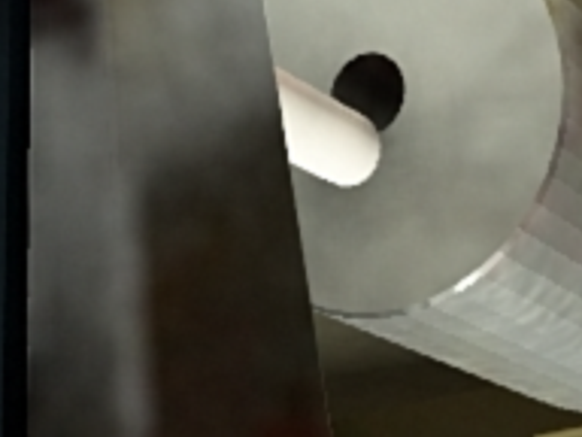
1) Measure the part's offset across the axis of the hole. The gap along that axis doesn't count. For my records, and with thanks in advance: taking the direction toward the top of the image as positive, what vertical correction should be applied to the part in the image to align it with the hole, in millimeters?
+5.5 mm

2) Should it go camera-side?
No.
